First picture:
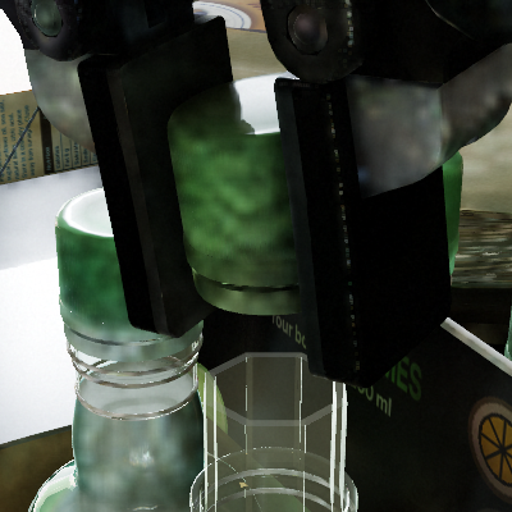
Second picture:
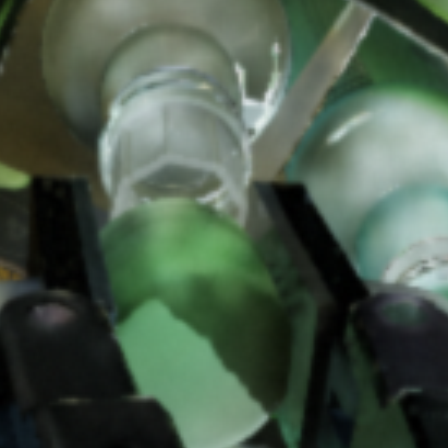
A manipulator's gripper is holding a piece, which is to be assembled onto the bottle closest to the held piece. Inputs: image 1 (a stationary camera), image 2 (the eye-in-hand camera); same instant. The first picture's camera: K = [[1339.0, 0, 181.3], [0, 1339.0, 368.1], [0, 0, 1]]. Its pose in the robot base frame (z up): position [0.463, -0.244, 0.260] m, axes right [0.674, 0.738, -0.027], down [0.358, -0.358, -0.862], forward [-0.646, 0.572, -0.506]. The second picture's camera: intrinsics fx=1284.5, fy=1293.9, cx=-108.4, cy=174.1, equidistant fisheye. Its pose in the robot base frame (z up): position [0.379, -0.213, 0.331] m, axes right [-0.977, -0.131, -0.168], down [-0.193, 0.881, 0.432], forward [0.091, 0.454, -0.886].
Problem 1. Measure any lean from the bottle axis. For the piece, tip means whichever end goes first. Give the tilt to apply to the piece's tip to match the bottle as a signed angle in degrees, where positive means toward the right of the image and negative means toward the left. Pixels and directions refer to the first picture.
-8°
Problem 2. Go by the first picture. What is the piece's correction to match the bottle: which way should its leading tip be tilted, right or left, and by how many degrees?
Left, 8 degrees
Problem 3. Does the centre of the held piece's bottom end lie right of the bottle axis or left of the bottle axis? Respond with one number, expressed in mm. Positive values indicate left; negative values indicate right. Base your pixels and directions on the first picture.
-2
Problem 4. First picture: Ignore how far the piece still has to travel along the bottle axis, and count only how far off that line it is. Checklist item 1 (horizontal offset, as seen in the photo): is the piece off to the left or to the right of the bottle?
Right
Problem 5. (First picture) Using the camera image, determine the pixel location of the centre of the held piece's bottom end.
(290, 270)
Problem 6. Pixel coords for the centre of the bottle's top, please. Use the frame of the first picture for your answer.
(274, 387)
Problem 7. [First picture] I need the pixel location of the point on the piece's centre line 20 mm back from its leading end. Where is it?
(269, 124)
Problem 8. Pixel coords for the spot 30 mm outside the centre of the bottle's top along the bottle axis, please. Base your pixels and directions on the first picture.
(276, 183)
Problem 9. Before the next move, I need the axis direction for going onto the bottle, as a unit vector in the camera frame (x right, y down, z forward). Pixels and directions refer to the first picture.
[0.03, 0.86, 0.51]
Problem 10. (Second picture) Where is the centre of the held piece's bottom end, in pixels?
(168, 284)
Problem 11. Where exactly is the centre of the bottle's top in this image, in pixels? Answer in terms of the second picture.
(178, 217)
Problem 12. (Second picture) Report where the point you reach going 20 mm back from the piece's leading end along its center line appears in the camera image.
(192, 360)
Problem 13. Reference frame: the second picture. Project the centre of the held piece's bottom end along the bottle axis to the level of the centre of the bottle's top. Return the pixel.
(166, 220)
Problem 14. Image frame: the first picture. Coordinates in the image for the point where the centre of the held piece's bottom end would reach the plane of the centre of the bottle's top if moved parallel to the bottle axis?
(288, 389)
